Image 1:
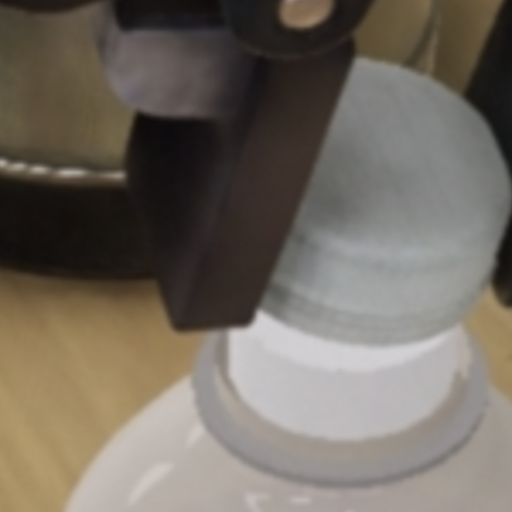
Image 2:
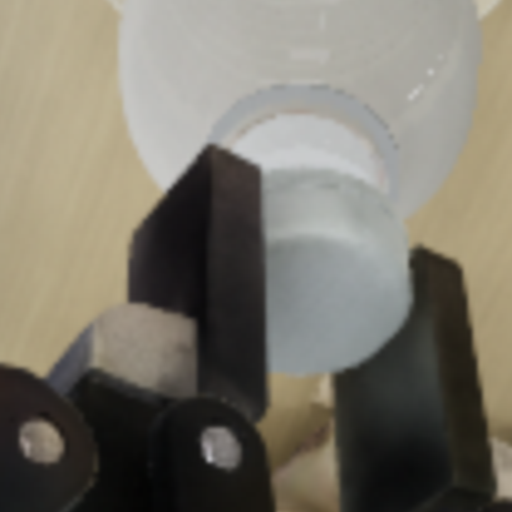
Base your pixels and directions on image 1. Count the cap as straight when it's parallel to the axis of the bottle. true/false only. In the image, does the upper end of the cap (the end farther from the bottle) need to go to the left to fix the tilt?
true
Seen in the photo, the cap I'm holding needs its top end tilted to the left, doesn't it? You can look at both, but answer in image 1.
Yes
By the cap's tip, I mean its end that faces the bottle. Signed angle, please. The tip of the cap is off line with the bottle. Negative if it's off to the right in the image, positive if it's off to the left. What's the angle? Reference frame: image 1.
11°
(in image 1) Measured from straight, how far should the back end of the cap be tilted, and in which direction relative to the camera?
5°, away from the camera
